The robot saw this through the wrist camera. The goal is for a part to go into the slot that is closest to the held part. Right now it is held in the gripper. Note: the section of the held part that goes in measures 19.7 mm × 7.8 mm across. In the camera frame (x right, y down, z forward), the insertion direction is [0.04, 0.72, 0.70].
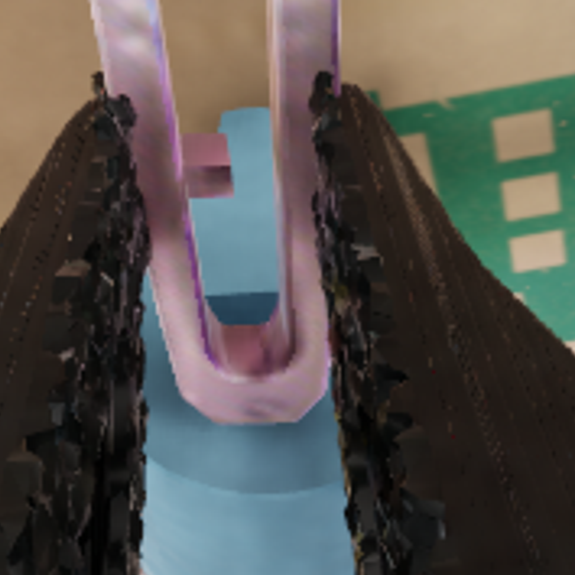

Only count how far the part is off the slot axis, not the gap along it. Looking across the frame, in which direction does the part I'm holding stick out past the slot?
To the left.

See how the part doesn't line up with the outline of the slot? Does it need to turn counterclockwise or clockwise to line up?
counterclockwise

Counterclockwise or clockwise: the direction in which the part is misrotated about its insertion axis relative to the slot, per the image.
clockwise

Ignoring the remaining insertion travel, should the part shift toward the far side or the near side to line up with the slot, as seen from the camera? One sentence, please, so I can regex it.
It should shift toward the far side.

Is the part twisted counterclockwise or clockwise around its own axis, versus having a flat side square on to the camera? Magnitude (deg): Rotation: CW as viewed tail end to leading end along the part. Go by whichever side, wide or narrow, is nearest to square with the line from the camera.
clockwise, 5°

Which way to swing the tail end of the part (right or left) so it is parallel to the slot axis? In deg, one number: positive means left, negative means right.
-1

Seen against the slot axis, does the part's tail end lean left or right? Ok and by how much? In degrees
left, 1°

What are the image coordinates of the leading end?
[253, 397]

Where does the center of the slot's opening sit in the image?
[267, 319]

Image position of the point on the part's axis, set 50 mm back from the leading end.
[225, 108]

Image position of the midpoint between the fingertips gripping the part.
[225, 122]

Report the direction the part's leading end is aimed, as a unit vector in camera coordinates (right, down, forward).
[0.06, 0.73, 0.68]

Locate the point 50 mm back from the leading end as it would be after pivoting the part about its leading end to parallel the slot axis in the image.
[232, 115]

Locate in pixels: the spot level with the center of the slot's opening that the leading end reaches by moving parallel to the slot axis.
[253, 399]

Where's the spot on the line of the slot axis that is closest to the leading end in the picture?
[267, 317]

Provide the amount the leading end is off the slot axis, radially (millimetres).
12 mm
